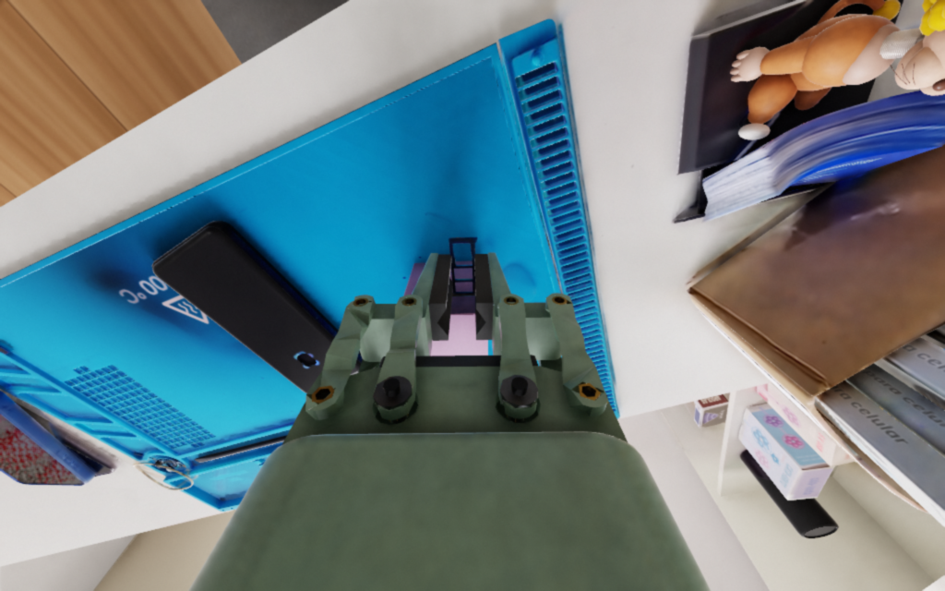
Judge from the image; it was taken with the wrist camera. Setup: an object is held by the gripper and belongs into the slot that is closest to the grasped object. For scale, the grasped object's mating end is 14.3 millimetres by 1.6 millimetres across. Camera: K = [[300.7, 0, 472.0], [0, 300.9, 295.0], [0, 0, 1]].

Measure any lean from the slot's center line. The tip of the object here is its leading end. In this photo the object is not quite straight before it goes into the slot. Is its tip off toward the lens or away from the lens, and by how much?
Away from the lens, 4°

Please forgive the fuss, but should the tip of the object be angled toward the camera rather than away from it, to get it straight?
Yes

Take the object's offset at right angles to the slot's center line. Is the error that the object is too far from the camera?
No

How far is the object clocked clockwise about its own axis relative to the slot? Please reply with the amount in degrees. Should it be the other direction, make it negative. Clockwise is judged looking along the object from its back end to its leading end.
2
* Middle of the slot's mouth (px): [464, 294]
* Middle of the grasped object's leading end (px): [464, 293]
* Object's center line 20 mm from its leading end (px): [462, 265]
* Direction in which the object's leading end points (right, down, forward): [0.04, 0.80, 0.59]
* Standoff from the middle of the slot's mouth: 2 mm
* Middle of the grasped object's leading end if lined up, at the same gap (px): [464, 291]
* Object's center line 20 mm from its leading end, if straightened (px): [462, 264]
